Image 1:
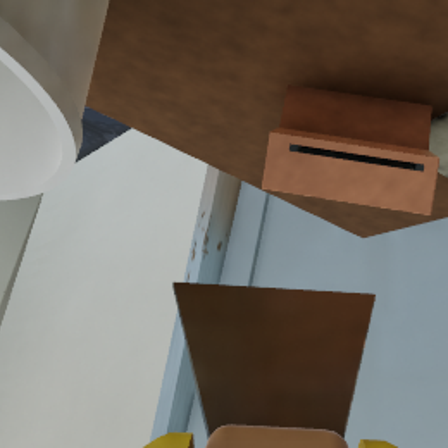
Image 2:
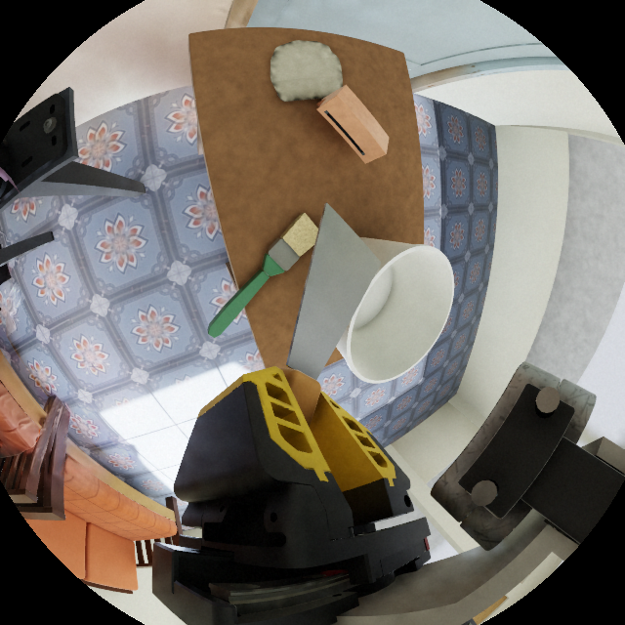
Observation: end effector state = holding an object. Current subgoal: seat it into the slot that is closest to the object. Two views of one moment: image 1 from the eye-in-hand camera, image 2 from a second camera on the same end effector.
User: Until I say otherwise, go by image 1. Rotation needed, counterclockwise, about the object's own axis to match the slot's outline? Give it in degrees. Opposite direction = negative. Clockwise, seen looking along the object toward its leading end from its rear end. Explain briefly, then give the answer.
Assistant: Across its leading end, its midline runs from (173, 284) to (374, 296)
Matched to the slot, that would run from (174, 276) to (373, 304)
So it's rolled about 4° counterclockwise
Answer: -4
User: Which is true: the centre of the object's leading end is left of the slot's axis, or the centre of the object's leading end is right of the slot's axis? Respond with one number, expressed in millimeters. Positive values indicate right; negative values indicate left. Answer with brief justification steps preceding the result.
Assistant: Leading end at (274, 290), slot at (356, 157)
Gap along the axis ≈ 158.8 mm
Pushed straight in, it lands at (305, 208)
Its miss has a component of 50.9 px left
Scale that way ≈ 1.89 px/mm
Offset = 50.9 / 1.89 = 26.9 mm
Answer: -26.9
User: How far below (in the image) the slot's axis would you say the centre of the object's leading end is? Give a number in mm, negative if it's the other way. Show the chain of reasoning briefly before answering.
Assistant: Leading end at (274, 290), slot at (356, 157)
Gap along the axis ≈ 158.8 mm
Pushed straight in, it lands at (305, 208)
Its miss has a component of 51.0 px down in the image
Scale that way ≈ 1.88 px/mm
Offset = 51.0 / 1.88 = 27.1 mm
Answer: 27.1
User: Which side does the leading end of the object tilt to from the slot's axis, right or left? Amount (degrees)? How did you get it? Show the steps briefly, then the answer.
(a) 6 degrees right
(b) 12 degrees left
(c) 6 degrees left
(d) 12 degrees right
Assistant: Leading end at (274, 290)
50 mm back along its center line: (274, 351)
If it were straight, that would be at (252, 349)
The difference has a component of 21.6 px right
At about 4.26 px/mm, that's 21.6 / 4.26 = 5.1 mm
Its rear end leans asin(5.1 / 50) = 6° that way, so its leading end points left
Answer: c
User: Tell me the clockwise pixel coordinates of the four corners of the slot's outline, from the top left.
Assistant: (297, 145), (416, 163), (415, 170), (296, 151)
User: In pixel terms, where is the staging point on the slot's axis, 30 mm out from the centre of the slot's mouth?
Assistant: (357, 163)
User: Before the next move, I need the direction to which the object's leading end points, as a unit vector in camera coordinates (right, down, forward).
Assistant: [-0.04, -0.04, 1.00]
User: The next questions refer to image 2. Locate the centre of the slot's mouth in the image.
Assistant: (345, 133)
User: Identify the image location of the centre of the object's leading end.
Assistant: (355, 234)
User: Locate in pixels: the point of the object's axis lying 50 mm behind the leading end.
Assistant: (333, 292)
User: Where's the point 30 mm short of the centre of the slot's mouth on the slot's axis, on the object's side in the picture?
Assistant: (340, 144)
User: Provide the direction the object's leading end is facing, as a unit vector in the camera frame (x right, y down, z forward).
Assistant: [0.35, -0.85, 0.40]
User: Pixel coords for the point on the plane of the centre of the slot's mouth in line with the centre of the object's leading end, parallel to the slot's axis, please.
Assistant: (379, 136)
